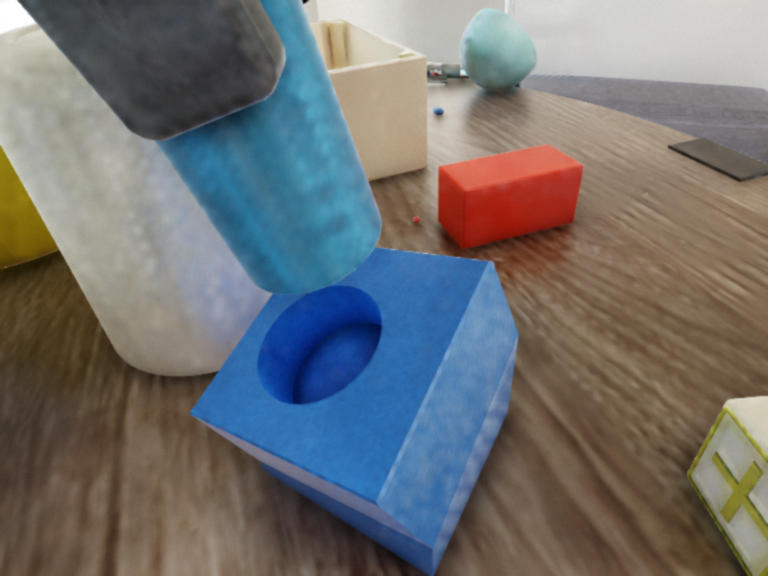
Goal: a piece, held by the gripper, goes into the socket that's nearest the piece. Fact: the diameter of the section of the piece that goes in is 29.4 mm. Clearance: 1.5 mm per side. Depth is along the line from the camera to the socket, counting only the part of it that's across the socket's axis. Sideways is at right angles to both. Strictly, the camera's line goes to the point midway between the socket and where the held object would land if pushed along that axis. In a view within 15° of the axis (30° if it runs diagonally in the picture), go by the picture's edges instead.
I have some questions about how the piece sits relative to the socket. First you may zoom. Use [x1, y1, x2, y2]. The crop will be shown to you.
[70, 80, 540, 550]
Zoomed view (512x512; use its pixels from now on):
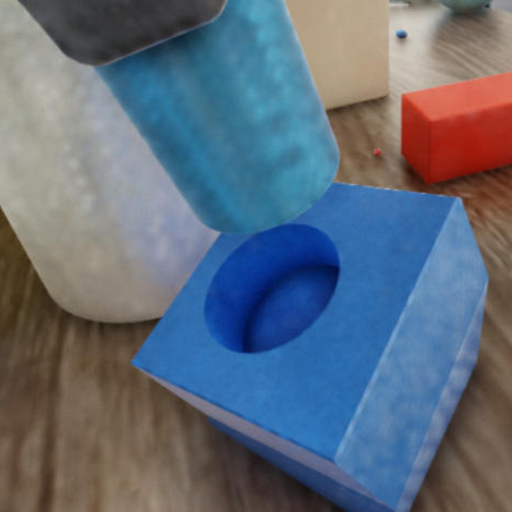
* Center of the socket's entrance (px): (269, 283)
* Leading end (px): (265, 176)
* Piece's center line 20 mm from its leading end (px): (219, 87)
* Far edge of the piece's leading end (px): (236, 143)
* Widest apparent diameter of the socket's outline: 154 px
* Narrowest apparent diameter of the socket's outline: 106 px
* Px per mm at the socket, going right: 4.7
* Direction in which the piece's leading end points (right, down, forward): [0.28, 0.66, 0.70]
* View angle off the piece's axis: 53 degrees
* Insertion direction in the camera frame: [0.38, 0.61, 0.70]
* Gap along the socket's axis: 23.0 mm
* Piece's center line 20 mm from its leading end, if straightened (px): (207, 93)
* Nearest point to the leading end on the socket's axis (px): (211, 216)
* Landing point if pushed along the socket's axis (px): (316, 248)
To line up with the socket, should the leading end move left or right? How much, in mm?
12.6 mm left
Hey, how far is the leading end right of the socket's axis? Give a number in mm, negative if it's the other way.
12.6
